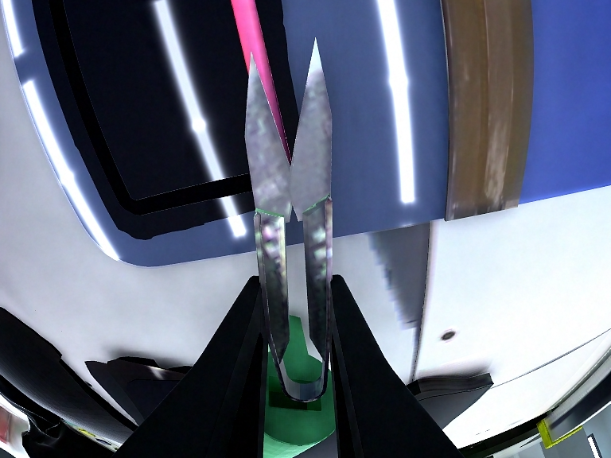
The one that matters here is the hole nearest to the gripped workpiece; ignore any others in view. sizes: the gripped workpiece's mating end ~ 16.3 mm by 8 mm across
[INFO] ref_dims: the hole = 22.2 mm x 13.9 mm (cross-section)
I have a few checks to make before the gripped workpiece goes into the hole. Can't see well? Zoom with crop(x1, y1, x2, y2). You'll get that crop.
crop(200, 178, 480, 458)
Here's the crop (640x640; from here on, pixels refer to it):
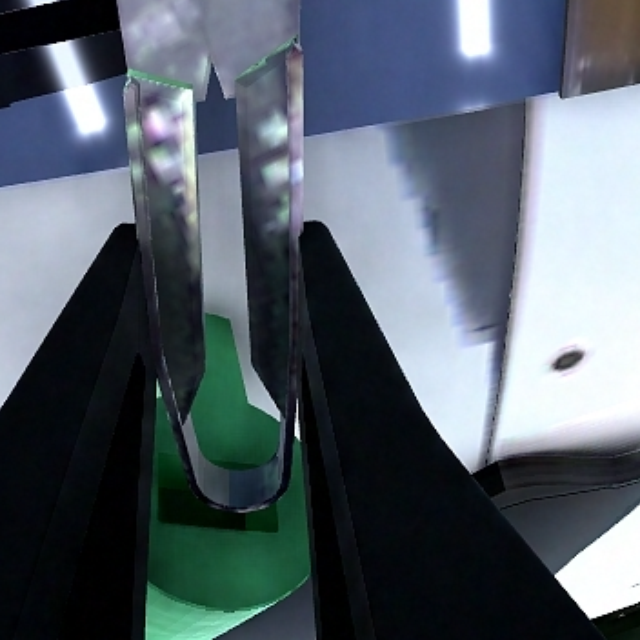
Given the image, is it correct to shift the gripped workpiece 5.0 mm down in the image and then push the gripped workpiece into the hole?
Not yet. That move goes the wrong way. Swing the gripped workpiece's tail end 22° right and 12° down in the image, pivoting on its leading end. Turn it 4° counterclockwise, as seen from its tail end. Shift the gripped workpiece 5.0 mm up in the image. Then push it straight in.
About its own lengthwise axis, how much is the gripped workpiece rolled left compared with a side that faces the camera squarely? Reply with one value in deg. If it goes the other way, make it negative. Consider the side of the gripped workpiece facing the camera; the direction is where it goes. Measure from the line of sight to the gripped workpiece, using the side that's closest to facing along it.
2
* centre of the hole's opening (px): (218, 493)
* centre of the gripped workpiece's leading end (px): (240, 494)
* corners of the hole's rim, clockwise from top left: (158, 452), (272, 466), (279, 532), (157, 521)
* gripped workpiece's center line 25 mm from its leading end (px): (234, 387)
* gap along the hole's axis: 11.6 mm
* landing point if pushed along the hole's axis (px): (217, 518)
